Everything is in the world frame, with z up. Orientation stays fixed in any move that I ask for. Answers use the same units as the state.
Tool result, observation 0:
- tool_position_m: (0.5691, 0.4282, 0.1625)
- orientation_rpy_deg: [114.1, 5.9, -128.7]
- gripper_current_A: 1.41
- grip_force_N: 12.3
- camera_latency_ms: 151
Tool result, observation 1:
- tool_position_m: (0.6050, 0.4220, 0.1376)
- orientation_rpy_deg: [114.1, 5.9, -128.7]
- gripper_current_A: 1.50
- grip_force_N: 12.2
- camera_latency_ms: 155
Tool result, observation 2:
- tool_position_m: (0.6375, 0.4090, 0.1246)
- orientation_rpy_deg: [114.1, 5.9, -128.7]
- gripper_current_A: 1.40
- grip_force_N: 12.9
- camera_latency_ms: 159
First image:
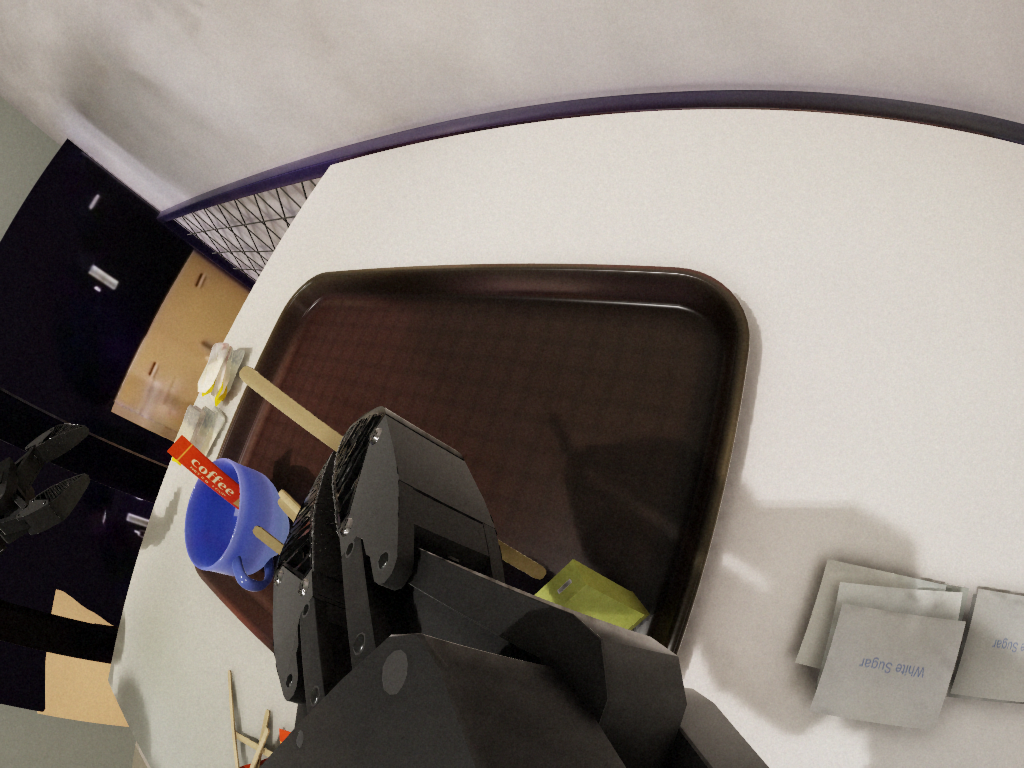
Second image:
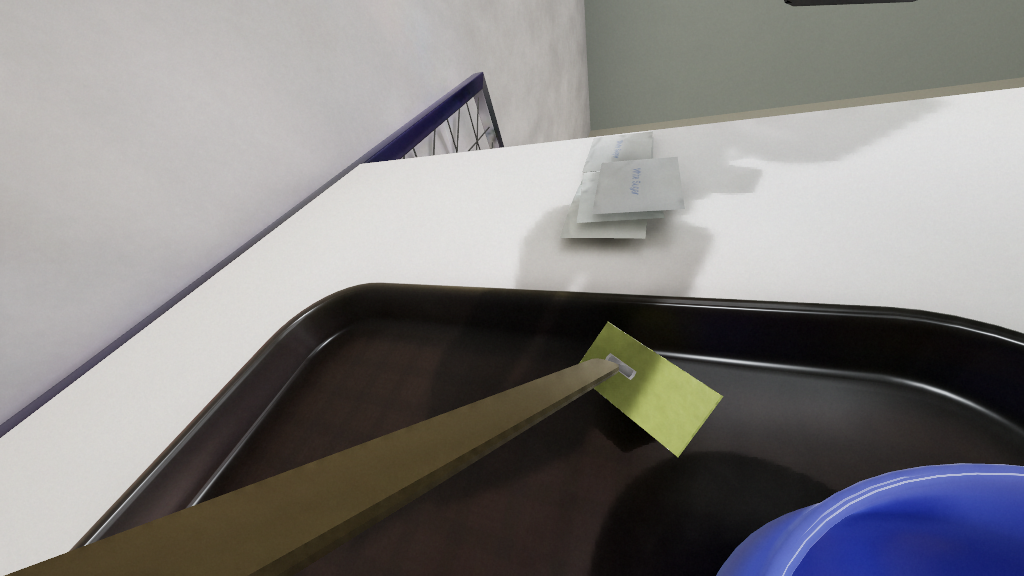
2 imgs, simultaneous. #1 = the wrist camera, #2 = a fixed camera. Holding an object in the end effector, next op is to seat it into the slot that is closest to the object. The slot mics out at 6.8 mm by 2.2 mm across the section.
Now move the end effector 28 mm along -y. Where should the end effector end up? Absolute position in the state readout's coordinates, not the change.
(0.6375, 0.3810, 0.1246)
